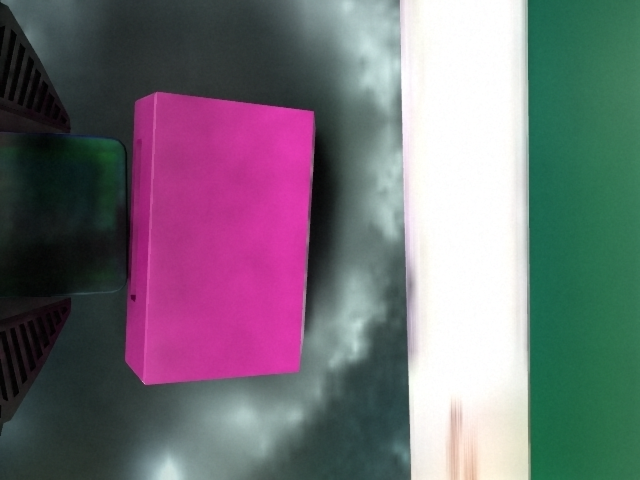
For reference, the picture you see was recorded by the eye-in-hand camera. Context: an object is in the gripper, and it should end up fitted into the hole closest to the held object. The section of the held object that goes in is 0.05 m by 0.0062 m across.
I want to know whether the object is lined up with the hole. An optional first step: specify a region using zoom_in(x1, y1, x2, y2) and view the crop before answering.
zoom_in(0, 50, 280, 330)
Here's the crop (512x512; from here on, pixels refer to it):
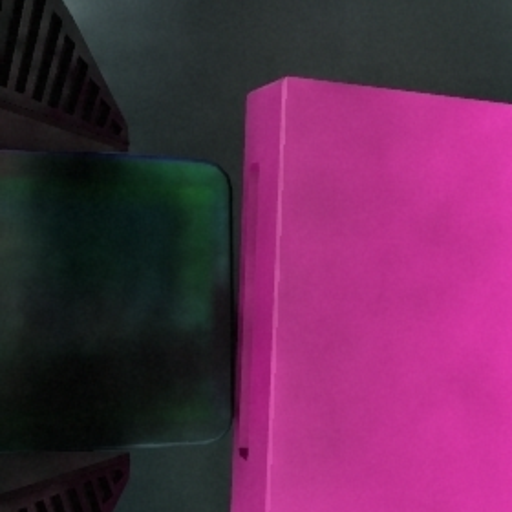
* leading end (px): [230, 302]
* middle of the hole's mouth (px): [248, 311]
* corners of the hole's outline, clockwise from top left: [249, 163], [259, 161], [247, 461], [238, 454]
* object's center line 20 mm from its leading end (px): [111, 302]
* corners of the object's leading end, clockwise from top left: [225, 173], [233, 170], [235, 434], [226, 430]
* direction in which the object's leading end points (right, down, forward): [0.87, -0.01, 0.49]
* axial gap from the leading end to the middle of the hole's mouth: 1.3 mm
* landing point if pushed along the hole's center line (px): [237, 302]

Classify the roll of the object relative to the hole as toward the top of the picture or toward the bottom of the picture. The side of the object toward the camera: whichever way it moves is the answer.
up

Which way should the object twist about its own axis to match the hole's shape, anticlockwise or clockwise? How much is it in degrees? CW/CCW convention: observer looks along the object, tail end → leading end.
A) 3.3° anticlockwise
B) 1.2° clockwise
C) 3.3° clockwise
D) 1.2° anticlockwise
C

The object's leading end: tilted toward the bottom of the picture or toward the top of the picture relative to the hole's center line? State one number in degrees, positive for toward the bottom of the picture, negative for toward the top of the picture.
-1.8

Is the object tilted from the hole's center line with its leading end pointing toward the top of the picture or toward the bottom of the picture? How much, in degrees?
1.8° up

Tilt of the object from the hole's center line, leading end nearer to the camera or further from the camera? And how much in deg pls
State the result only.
1.1° further

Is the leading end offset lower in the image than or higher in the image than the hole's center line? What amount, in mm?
1.5 mm higher

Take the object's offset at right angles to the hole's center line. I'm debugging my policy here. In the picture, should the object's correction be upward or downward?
Downward

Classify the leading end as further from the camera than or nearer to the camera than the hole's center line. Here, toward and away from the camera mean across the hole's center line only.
further

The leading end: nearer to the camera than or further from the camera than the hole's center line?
further
